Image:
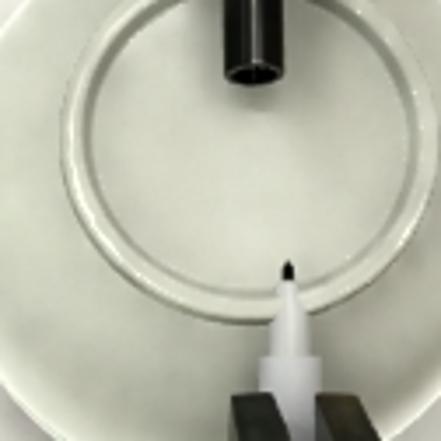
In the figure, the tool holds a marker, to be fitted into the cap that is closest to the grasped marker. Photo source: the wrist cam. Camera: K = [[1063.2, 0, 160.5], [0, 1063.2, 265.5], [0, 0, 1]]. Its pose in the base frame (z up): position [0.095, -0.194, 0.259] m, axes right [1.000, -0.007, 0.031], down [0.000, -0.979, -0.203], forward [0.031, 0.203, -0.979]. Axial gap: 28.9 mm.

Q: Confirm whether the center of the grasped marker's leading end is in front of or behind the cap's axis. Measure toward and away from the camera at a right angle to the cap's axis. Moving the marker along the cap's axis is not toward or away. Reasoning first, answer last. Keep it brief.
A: Leading end at [287, 258], cap at [254, 75]
Gap along the axis ≈ 28.9 mm
Pushed straight in, it lands at [282, 90]
Its miss has a component of 16.1 px away from the viewer
Scale that way ≈ 2.19 px/mm
Offset = 16.1 / 2.19 = 7.4 mm
Final answer: Behind
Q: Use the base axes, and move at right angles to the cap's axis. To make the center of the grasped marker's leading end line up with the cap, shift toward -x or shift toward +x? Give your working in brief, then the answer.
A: Move to the right ≈ -4.6 mm, along [0.99, 0.00, 0.14]
Move away from the viewer ≈ -7.4 mm, along [0.14, 0.01, -0.99]
x: -4.6 × 0.99 + -7.4 × 0.14 = -5.6 mm
Final answer: -x
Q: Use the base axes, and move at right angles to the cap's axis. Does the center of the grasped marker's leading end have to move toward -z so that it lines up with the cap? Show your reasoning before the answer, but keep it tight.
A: Move to the right ≈ -4.6 mm, along [0.99, 0.00, 0.14]
Move away from the viewer ≈ -7.4 mm, along [0.14, 0.01, -0.99]
z: -4.6 × 0.14 + -7.4 × -0.99 = 6.7 mm
Final answer: No
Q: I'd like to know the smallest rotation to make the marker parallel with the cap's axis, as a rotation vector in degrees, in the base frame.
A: [-6, 0, 0]
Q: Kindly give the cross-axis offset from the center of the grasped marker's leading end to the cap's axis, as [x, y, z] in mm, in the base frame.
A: [-5.6, 0.0, 6.7]
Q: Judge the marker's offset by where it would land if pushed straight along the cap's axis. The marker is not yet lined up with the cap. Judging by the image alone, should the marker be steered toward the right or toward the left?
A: Toward the left
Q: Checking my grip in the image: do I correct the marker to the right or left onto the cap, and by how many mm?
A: Left, 4.6 mm
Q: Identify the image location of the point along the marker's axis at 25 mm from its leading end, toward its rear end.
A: [290, 412]
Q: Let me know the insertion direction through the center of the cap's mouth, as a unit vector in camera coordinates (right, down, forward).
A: [-0.01, -0.98, 0.20]
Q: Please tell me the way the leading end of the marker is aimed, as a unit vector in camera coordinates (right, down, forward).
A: [0.00, -1.00, 0.10]
